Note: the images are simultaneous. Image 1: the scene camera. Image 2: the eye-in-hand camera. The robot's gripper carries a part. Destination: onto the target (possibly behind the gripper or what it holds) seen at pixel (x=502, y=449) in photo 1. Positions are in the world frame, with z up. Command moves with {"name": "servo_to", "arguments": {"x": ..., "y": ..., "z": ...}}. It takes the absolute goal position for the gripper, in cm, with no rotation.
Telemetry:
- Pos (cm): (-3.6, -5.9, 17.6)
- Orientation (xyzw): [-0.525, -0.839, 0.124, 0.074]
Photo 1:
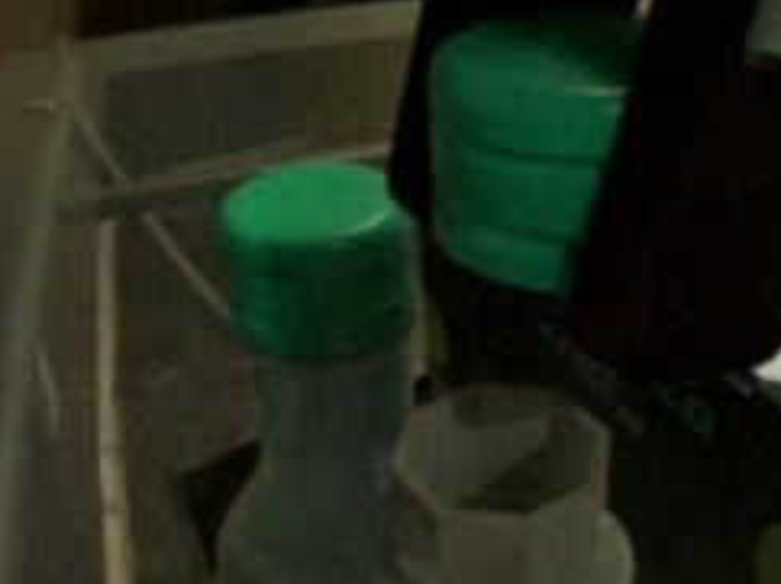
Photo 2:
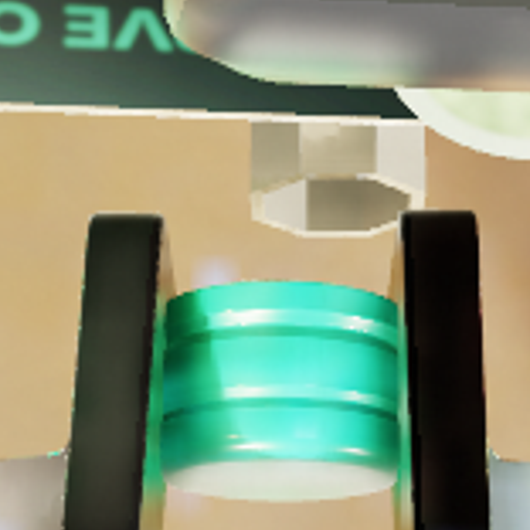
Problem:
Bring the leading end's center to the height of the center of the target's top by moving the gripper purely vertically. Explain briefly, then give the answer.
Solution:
Now at (-3.6, -5.9, 17.6)
Move by (0.0, 0.0, -1.7)
x: -3.6 + 0.0 = -3.6
y: -5.9 + 0.0 = -5.9
z: 17.6 - 1.7 = 15.9
=> {"name": "servo_to", "arguments": {"x": -3.6, "y": -5.9, "z": 15.9}}
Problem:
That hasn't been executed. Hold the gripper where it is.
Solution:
{"name": "servo_to", "arguments": {"x": -3.6, "y": -5.9, "z": 17.6}}
